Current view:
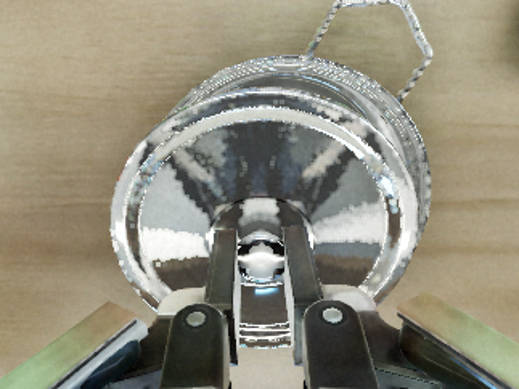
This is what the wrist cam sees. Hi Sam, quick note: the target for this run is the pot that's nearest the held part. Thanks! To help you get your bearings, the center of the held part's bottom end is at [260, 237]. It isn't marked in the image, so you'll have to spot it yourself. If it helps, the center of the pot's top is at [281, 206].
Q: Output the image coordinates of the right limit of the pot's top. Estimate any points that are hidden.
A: [432, 195]
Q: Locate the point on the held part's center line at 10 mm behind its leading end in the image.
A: [260, 255]
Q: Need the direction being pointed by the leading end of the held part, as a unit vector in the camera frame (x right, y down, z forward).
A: [0.06, -0.48, 0.87]
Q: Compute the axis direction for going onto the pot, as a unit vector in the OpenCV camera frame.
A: [0.08, -0.36, 0.93]
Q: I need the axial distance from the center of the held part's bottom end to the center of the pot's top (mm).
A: 11.2 mm
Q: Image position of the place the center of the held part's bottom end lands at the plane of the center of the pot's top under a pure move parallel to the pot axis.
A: [260, 223]
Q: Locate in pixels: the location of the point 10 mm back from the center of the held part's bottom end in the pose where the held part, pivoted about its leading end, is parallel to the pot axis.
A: [260, 251]
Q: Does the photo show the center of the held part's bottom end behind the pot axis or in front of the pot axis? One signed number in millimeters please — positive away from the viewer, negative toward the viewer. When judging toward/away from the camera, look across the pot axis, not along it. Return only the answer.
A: 5.9
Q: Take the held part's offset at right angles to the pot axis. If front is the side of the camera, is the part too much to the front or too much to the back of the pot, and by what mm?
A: Too much to the back, 5.9 mm.
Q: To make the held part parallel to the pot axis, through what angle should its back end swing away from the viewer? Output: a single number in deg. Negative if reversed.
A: -8
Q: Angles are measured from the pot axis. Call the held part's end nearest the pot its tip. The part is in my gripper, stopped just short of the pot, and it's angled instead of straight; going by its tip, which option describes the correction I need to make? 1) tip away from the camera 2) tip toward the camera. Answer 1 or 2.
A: 1
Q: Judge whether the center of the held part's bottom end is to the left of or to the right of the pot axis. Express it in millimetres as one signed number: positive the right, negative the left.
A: -8.1
